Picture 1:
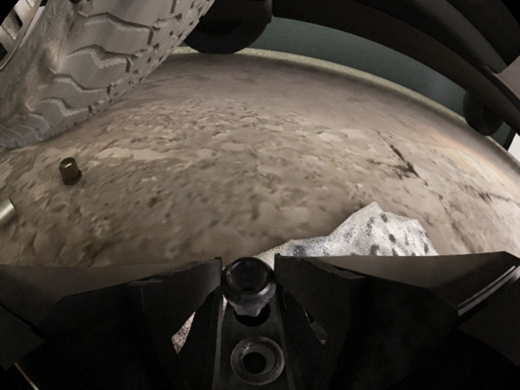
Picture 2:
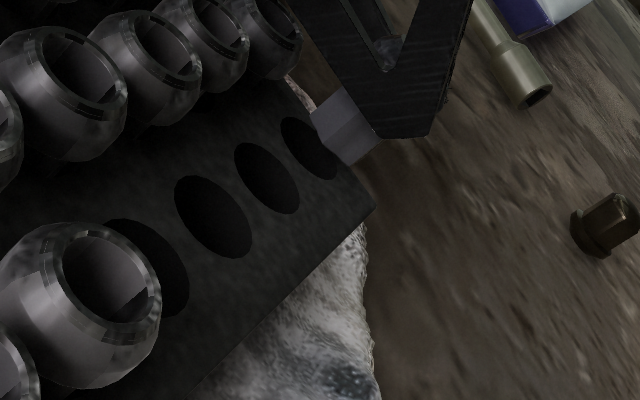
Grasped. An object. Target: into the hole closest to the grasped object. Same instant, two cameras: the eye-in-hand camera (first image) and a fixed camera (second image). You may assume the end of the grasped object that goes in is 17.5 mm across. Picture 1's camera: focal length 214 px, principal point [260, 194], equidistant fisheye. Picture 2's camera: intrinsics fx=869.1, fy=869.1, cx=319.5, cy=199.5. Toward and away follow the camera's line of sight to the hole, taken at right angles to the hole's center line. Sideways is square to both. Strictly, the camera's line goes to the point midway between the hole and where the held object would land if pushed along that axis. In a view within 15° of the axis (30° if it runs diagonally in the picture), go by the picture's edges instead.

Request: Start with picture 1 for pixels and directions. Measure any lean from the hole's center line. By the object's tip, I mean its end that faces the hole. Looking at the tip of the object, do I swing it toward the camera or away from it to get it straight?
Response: Toward
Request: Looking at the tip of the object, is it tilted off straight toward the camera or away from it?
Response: Away
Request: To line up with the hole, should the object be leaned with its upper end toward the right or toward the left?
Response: Its upper end should be leaned toward the right.
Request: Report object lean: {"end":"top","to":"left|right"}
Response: {"end":"top","to":"left"}
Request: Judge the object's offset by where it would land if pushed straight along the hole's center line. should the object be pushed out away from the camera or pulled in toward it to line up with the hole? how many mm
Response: pulled in toward the camera, 1.7 mm
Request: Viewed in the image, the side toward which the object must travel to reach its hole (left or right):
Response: Right
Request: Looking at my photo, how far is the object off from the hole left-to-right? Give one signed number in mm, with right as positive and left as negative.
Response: -2.3 mm
